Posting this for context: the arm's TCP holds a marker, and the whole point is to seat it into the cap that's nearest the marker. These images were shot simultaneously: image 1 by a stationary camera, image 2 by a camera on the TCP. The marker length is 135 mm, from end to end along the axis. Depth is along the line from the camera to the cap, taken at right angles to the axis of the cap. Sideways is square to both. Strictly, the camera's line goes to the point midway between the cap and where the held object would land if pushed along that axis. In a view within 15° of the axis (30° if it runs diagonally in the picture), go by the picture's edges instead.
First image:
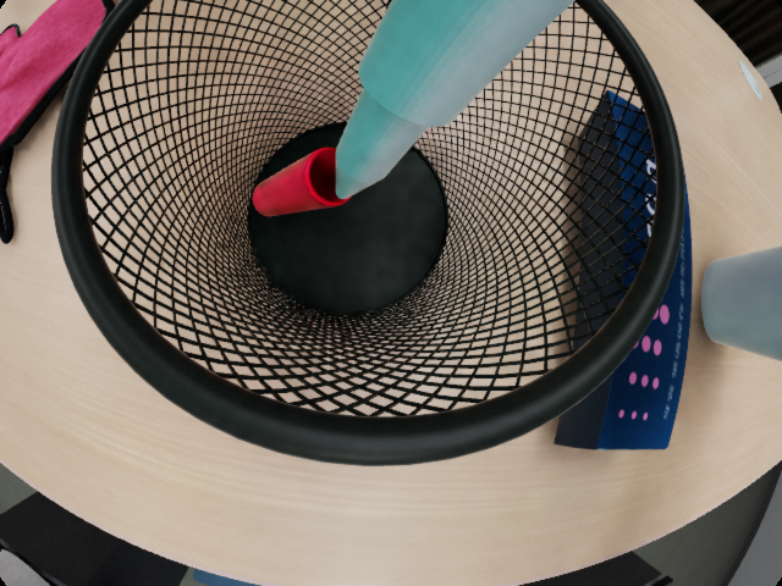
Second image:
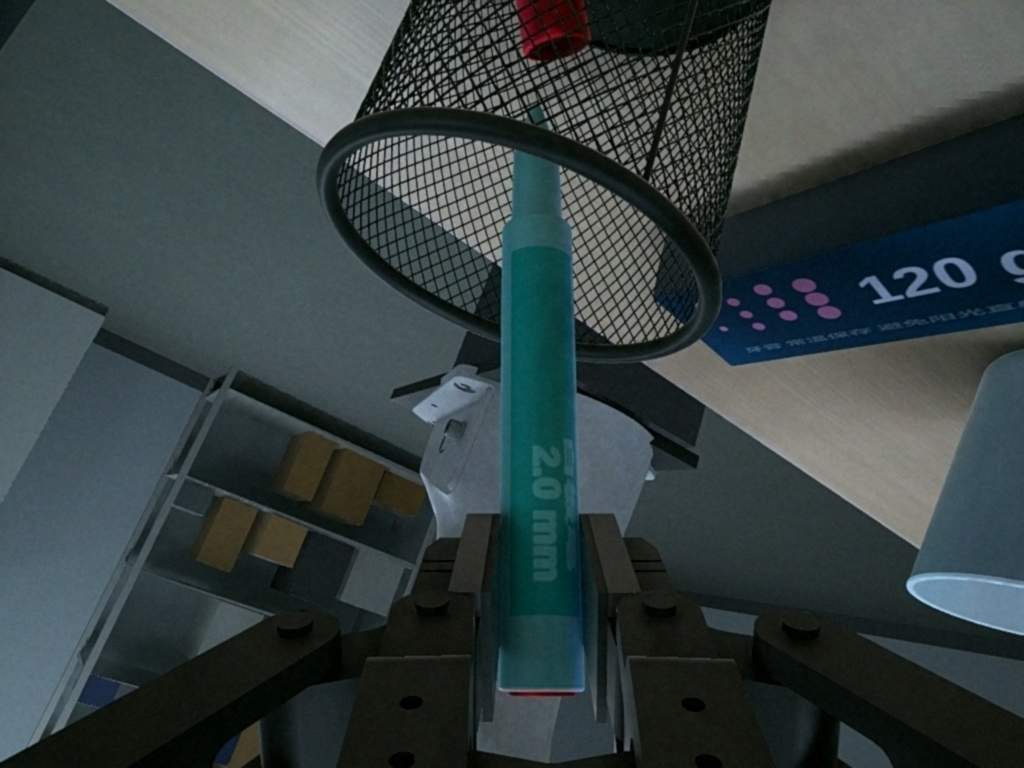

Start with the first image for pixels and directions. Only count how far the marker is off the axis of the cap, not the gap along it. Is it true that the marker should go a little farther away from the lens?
Yes
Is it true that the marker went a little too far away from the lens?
No
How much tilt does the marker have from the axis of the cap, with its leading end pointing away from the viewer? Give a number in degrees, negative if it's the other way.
+11
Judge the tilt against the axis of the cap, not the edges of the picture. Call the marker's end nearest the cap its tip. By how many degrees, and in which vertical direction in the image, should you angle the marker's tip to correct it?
24° up
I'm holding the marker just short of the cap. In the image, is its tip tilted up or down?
Down
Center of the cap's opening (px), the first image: [332, 176]
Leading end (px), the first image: [342, 193]
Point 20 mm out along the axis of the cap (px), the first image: [383, 160]
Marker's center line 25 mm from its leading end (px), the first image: [383, 126]
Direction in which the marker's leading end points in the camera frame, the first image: [-0.39, 0.20, 0.90]
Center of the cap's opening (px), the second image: [557, 48]
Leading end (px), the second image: [535, 108]
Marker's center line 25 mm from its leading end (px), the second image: [536, 193]
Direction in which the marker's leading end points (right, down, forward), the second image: [0.00, -0.93, 0.36]
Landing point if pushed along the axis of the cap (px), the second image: [527, 61]
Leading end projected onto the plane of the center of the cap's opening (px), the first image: [316, 200]
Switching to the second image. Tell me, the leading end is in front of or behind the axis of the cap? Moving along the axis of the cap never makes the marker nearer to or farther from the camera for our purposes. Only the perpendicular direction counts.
Behind
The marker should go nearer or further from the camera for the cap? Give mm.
Nearer, 3.9 mm.
